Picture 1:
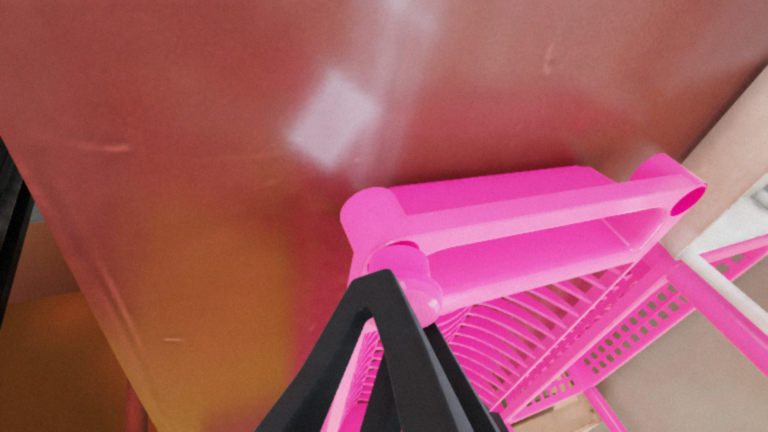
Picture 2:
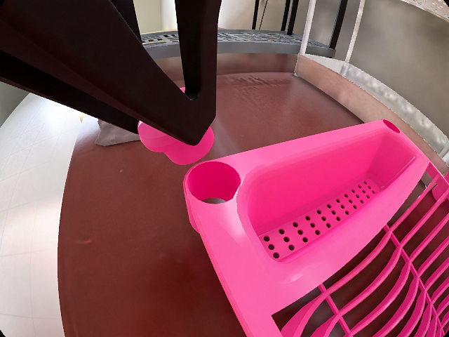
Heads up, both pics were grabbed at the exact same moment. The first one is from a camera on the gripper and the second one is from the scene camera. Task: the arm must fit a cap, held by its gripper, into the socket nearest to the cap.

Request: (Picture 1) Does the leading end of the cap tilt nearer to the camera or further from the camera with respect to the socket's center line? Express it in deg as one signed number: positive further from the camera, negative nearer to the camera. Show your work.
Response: Leading end at (398, 264)
10 mm back along its center line: (399, 287)
If it were straight, that would be at (409, 286)
The difference has a component of 2.2 px nearer to the camera
At about 1.36 px/mm, that's 2.2 / 1.36 = 1.6 mm
Its rear end leans asin(1.6 / 10) = 9° that way, so its leading end points further from the camera
Final answer: 9
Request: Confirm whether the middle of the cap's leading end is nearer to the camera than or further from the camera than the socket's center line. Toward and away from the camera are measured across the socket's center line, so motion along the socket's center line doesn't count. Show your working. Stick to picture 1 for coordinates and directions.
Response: Picture 1: leading end at (398, 264), socket at (393, 260)
Picture 2: leading end at (190, 143), socket at (214, 180)
Let g be the gap along the axis, d the offset away from picture 1's camera, and s the offset to the right in picture 1
s ≈ 1.0 mm
In picture 1 it looks 2.3 mm out along the axis: 0.85 g + 0.53 d = 2.3
In picture 2 it looks 15.8 mm out along the axis: 0.63 g - 0.5 d + 0.6 s = 15.8
Solving: g = 12.1 mm, d = -15.1 mm
Final answer: nearer
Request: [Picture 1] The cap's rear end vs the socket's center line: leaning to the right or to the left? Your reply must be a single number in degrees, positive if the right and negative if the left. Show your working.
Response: Leading end at (398, 264)
10 mm back along its center line: (399, 287)
If it were straight, that would be at (409, 286)
The difference has a component of 9.7 px to the left
At about 2.83 px/mm, that's 9.7 / 2.83 = 3.4 mm
Its rear end leans asin(3.4 / 10) = 20° that way, so its leading end points to the right
Final answer: -20
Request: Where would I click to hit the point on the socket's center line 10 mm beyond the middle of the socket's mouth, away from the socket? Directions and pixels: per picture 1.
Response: (403, 279)
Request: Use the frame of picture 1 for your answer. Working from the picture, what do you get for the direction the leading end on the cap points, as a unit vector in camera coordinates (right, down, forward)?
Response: [0.01, -0.70, 0.71]
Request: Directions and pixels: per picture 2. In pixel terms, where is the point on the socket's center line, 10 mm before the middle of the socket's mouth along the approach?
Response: (214, 165)
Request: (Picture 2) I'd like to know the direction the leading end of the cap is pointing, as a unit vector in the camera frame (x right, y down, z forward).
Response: [0.28, 0.52, 0.81]
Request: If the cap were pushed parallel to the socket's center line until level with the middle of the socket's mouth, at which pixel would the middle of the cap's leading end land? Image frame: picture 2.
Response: (191, 163)
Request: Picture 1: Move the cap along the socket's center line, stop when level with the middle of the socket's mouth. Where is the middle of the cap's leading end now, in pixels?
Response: (386, 240)
